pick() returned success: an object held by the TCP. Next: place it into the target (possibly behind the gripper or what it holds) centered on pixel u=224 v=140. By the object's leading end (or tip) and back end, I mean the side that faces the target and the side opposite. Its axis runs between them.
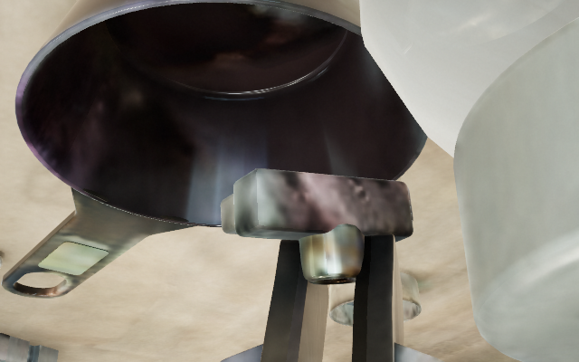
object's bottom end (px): (310, 189)
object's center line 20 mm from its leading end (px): (318, 283)
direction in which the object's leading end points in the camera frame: [-0.08, -0.96, 0.27]
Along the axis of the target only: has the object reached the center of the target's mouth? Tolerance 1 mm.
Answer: no
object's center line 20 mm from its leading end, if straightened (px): (313, 277)
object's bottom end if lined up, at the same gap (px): (222, 191)
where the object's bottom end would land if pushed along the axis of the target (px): (308, 137)
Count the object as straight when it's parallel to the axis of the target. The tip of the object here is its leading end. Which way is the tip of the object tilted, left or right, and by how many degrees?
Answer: Left, 4 degrees
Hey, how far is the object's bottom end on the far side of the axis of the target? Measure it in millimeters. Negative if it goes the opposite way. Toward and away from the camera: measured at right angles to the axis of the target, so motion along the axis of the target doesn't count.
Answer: -1
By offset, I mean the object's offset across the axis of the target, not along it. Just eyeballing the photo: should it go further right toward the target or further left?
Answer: It should go further left.
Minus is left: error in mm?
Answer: 19 mm
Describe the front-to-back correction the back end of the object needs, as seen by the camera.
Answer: Leaning toward the camera
